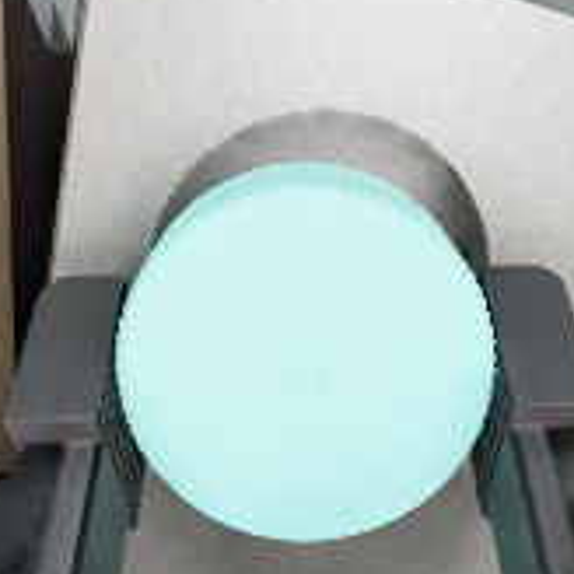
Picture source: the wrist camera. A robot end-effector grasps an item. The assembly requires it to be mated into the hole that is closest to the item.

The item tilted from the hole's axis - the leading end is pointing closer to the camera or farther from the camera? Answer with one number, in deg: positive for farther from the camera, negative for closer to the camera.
9

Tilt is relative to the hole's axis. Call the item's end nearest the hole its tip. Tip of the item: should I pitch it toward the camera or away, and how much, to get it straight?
Toward, 9°

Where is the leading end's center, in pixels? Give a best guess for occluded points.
[306, 338]

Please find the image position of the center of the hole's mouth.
[322, 289]

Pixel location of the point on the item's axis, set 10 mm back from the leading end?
[307, 369]

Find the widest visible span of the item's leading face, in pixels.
339 px

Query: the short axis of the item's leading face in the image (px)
325 px

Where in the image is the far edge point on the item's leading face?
[346, 484]

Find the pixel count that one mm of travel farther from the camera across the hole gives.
8.0

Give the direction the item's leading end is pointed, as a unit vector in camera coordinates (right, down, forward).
[-0.05, -0.35, 0.93]

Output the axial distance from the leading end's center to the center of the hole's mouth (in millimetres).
12.3 mm

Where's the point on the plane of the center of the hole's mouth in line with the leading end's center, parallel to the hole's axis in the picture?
[295, 294]
